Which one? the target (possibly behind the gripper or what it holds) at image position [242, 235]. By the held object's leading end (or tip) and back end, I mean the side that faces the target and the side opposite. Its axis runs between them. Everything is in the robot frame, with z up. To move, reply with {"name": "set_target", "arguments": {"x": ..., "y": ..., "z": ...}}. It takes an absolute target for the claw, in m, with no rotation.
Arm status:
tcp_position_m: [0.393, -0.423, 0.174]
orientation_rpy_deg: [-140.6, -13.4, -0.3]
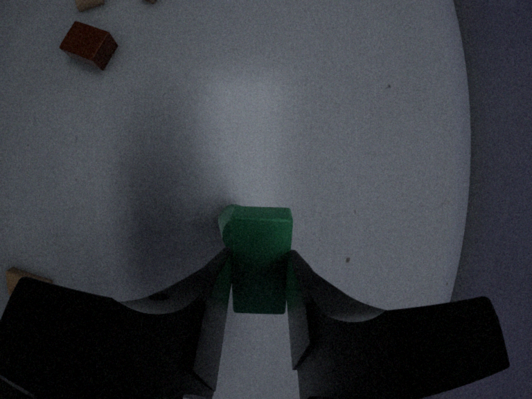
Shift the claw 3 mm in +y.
{"name": "set_target", "arguments": {"x": 0.393, "y": -0.420, "z": 0.174}}
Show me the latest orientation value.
[-140.6, -13.4, -0.3]
